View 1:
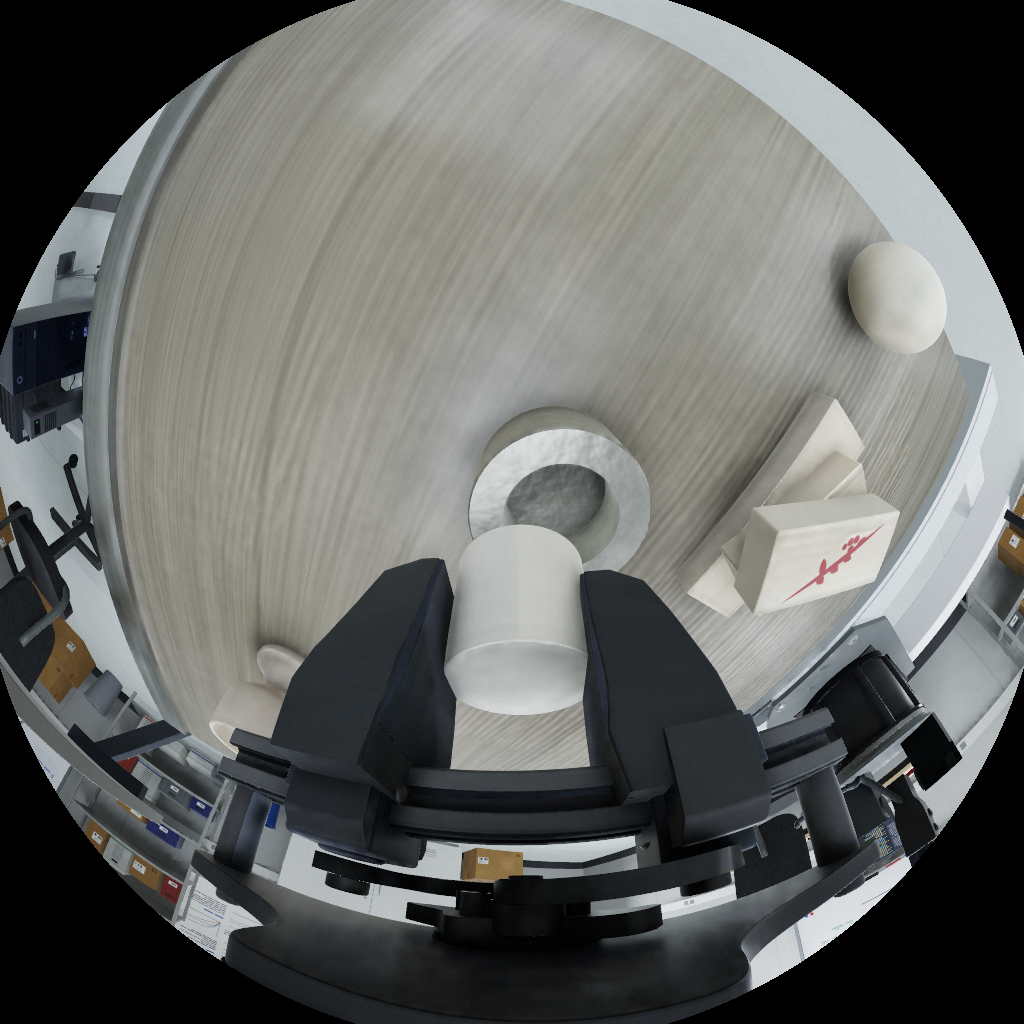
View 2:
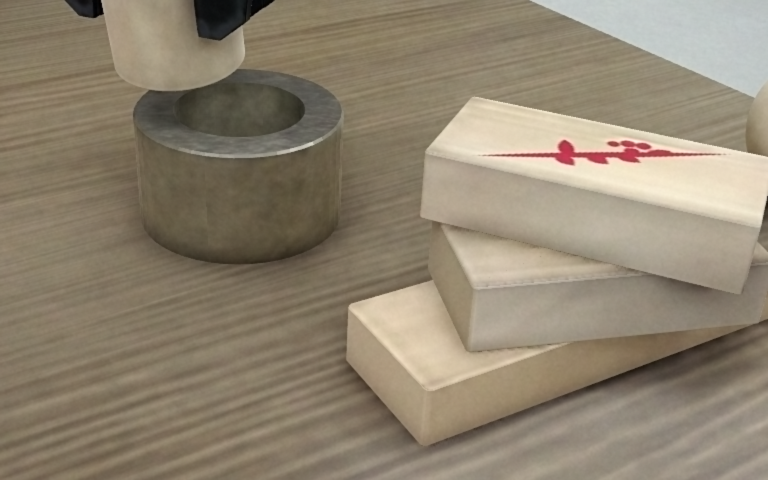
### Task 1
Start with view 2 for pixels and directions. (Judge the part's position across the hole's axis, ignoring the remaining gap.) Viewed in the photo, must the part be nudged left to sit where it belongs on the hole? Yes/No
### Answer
No
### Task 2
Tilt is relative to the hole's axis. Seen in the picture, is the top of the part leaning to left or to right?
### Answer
left
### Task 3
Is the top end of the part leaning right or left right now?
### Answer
Left
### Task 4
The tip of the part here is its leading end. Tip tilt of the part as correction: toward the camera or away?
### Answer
As correction, the tip should be tilted 7.3° toward the camera.
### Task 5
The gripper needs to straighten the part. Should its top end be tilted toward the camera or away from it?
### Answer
away
